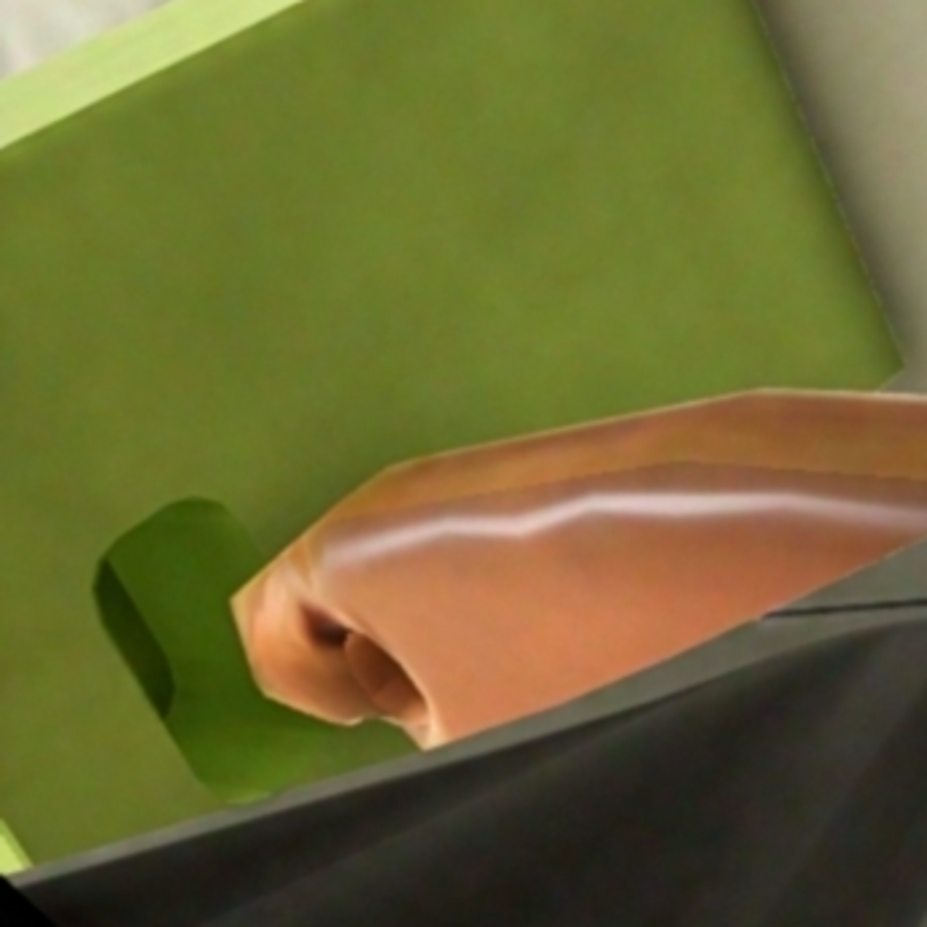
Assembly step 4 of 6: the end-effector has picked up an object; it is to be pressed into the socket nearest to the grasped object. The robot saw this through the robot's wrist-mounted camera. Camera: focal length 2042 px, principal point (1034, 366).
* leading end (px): (263, 607)
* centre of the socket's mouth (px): (221, 651)
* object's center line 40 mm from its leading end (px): (646, 634)
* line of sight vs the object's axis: 32°
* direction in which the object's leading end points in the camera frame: [-0.79, 0.03, 0.61]
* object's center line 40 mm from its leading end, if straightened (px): (639, 633)
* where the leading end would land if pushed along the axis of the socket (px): (195, 602)
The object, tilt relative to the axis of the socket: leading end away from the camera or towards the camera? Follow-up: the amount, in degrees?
towards, 1°
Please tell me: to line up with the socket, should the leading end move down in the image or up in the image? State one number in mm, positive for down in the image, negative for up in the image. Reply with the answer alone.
3.4
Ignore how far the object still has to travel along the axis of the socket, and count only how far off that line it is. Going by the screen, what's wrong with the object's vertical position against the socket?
It's high
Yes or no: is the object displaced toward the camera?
Yes
